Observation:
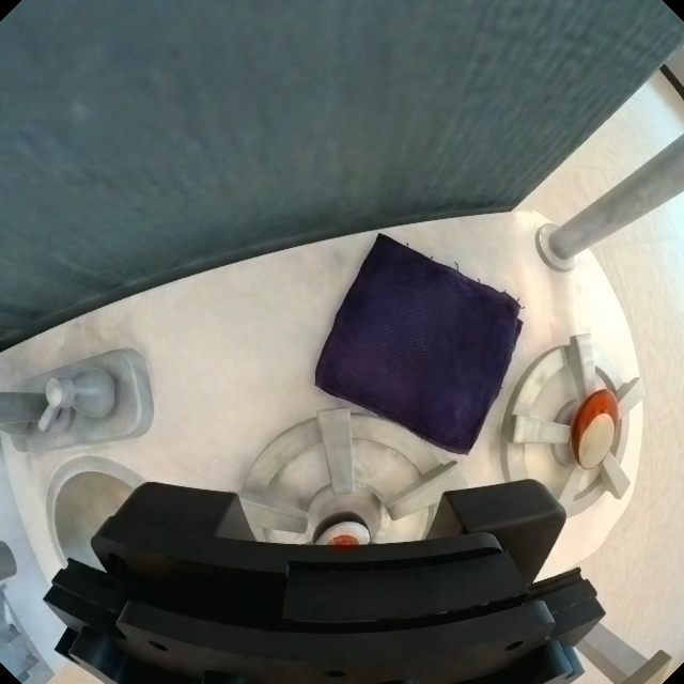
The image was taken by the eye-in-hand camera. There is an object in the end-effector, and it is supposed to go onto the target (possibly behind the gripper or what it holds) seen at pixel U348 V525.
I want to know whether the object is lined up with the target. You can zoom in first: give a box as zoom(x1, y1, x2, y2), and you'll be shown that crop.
zoom(270, 460, 430, 620)
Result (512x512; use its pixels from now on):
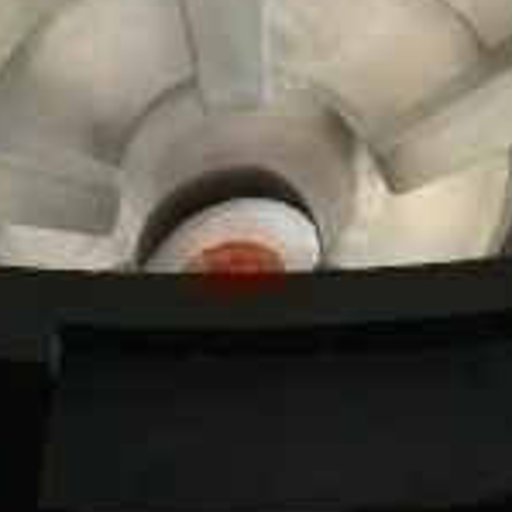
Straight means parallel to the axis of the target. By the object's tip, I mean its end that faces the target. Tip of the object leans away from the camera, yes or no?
Yes
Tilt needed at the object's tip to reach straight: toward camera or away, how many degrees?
Toward, 9°
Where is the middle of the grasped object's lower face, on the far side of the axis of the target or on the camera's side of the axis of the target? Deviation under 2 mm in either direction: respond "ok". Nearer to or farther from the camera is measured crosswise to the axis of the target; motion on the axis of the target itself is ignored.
far side
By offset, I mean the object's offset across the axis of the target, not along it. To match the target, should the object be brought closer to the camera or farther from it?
Closer
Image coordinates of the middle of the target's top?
(250,209)
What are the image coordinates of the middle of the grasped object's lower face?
(221,249)
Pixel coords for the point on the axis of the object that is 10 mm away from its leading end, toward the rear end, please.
(226,266)
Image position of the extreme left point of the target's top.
(150,217)
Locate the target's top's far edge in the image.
(258,291)
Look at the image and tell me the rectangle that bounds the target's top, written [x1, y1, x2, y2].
[151, 121, 348, 291]
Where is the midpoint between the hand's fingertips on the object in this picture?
(219,284)
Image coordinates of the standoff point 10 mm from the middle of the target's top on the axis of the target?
(253,232)
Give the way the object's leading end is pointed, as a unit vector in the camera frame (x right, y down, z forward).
[-0.10, 0.30, 0.95]
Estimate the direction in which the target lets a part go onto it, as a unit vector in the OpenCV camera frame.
[-0.04, 0.13, 0.99]
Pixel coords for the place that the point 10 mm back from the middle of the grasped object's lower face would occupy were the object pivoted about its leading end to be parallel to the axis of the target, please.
(223,275)
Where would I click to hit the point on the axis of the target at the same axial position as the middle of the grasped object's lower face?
(253,233)
